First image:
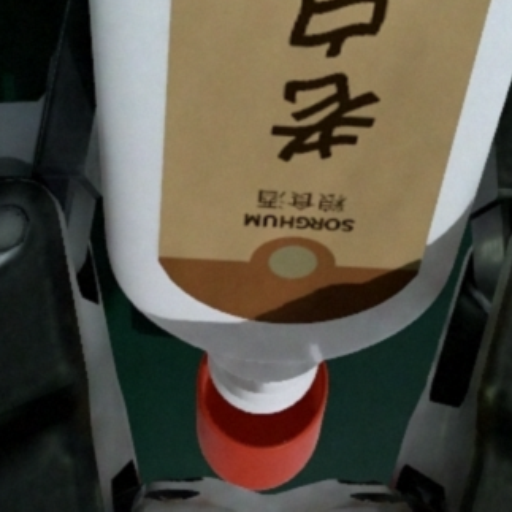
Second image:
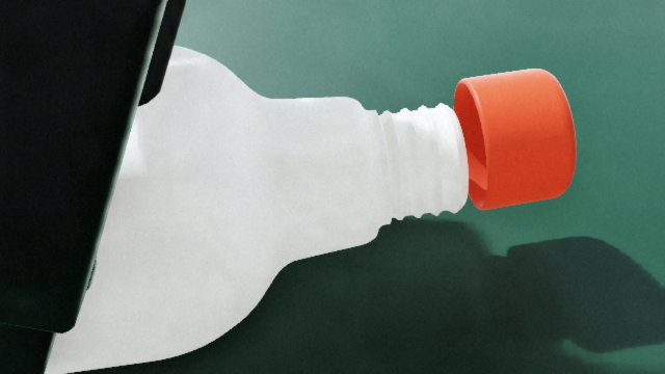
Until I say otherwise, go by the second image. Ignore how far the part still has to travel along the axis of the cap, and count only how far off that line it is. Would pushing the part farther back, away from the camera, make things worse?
Yes
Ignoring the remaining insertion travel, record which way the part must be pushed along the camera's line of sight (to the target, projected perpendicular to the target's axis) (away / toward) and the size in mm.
Toward, 1 mm
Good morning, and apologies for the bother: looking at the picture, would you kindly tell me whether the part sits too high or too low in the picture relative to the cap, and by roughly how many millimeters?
Too low, by 2 mm
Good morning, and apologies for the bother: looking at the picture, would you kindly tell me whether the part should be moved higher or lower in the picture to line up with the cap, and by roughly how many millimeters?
Higher, by 2 mm
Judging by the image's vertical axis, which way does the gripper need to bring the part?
Up
